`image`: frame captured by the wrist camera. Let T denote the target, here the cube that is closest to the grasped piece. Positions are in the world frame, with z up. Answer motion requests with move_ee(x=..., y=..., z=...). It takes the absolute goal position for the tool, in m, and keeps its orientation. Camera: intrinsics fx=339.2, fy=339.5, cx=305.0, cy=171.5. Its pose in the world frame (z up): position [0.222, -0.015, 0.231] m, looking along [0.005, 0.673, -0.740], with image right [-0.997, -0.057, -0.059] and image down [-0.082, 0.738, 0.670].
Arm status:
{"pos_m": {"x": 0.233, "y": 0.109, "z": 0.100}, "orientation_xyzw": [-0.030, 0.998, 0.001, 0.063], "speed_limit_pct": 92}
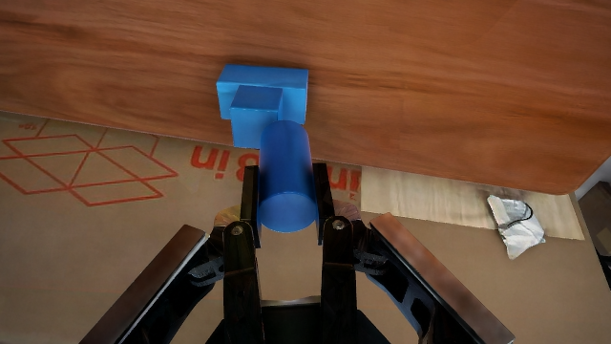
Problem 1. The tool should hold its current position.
move_ee(x=0.233, y=0.109, z=0.100)
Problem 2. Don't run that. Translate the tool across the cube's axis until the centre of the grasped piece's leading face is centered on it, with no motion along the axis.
move_ee(x=0.252, y=0.107, z=0.100)
